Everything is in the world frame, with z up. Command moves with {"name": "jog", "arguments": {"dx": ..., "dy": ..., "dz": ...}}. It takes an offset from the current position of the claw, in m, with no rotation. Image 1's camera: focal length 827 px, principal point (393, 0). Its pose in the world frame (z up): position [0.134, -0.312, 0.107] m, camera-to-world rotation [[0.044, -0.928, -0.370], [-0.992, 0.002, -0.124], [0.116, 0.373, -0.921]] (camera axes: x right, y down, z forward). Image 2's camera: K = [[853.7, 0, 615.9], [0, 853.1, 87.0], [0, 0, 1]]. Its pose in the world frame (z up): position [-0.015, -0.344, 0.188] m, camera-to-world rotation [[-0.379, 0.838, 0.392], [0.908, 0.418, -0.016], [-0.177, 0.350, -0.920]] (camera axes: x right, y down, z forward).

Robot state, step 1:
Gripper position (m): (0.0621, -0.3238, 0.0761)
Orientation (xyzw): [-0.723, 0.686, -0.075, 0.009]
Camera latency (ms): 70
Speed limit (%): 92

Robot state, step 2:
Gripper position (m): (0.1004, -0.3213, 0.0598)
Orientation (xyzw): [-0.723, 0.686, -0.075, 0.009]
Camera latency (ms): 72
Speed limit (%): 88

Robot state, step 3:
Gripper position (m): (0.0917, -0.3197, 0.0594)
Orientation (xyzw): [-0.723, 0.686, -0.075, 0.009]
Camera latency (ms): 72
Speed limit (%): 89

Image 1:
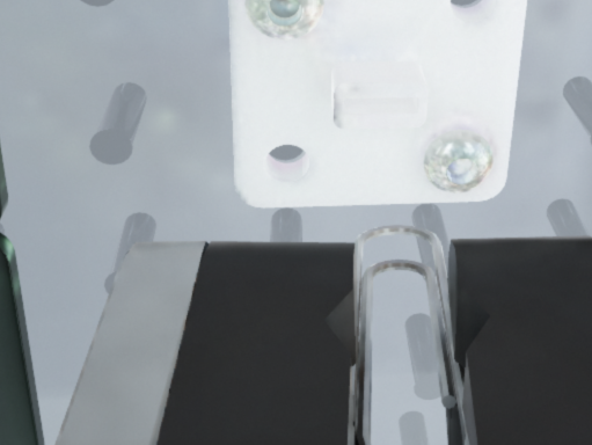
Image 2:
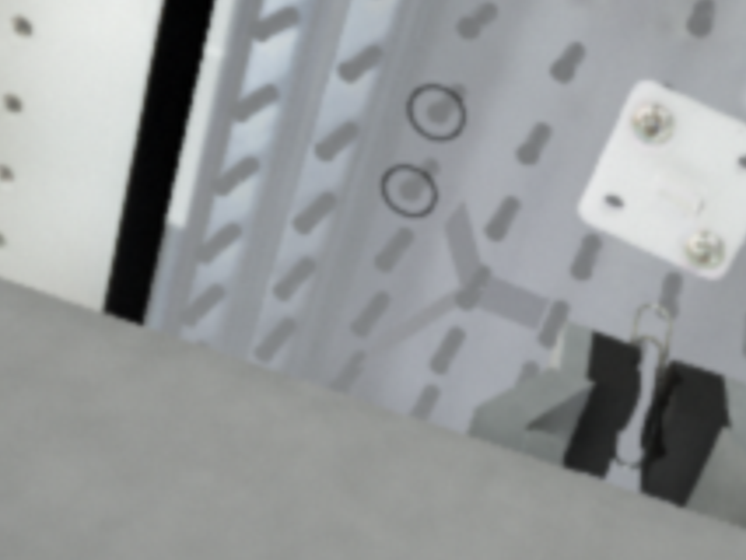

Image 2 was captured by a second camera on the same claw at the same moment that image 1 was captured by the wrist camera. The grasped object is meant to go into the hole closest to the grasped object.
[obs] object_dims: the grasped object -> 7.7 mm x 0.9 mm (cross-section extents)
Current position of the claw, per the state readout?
(0.0917, -0.3197, 0.0594)

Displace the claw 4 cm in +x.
{"name": "jog", "arguments": {"dx": 0.0400, "dy": 0.0000, "dz": 0.0000}}

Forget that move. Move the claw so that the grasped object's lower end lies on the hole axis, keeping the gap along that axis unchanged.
{"name": "jog", "arguments": {"dx": -0.0057, "dy": -0.0022, "dz": 0.0000}}

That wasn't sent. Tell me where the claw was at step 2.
(0.1004, -0.3213, 0.0598)
